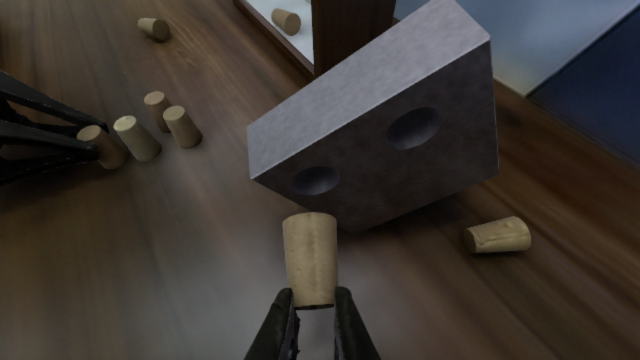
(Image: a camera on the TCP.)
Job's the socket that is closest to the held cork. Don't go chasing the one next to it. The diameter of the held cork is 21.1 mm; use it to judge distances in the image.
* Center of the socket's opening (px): [315, 181]
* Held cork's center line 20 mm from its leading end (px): [312, 275]
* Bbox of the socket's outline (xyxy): [290, 166, 339, 195]
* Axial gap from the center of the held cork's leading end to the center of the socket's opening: 19.4 mm
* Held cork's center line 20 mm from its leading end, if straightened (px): [319, 273]
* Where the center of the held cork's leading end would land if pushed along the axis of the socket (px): [301, 182]

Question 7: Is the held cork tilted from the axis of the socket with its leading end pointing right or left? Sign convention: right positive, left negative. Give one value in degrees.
7

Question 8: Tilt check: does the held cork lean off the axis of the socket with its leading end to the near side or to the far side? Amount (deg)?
3° to the near side

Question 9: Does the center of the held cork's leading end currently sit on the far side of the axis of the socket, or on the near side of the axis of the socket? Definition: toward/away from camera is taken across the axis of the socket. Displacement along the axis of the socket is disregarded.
Near side

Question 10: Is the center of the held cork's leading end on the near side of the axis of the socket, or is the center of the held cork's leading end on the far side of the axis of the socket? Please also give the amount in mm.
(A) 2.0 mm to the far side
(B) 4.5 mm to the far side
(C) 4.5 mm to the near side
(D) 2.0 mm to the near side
D

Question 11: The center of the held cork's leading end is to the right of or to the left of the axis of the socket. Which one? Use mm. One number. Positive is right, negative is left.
-5.8

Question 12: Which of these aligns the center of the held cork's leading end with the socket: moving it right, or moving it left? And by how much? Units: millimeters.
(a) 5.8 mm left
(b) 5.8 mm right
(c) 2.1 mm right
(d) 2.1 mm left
b
